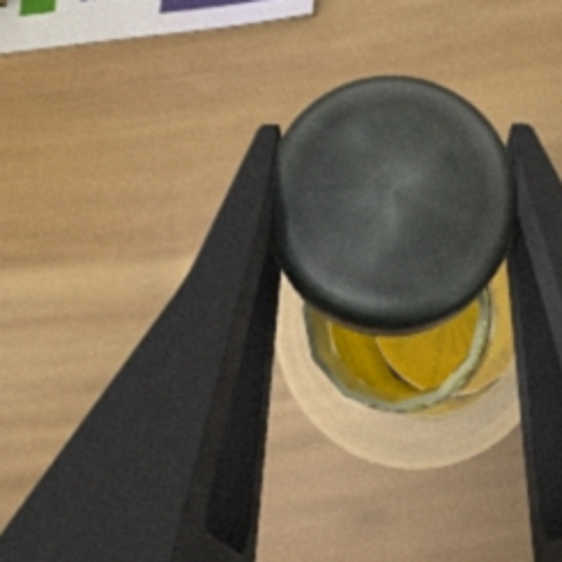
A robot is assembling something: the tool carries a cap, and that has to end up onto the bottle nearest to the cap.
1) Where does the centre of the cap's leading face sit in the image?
(390, 212)
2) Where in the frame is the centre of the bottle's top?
(393, 309)
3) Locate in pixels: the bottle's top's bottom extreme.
(392, 411)
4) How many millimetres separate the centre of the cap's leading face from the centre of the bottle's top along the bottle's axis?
Can't tell exactly from nearly end-on: roughly 14 to 31 mm. A side view would help.
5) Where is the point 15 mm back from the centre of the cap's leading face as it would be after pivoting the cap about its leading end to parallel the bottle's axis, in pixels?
(379, 202)
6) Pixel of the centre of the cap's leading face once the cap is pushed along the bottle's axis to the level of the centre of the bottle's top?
(401, 222)
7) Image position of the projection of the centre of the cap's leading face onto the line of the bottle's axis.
(381, 309)
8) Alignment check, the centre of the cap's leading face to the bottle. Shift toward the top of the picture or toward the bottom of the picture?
Down
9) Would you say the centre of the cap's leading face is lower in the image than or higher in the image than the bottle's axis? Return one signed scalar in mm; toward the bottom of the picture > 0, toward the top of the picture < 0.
-16.3
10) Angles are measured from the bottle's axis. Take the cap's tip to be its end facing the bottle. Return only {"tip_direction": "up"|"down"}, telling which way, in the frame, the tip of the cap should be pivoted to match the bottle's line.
{"tip_direction": "up"}
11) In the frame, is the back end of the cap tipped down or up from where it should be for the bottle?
up
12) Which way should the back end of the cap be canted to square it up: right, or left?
It should be canted left.
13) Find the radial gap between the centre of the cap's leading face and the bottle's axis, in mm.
16.4 mm
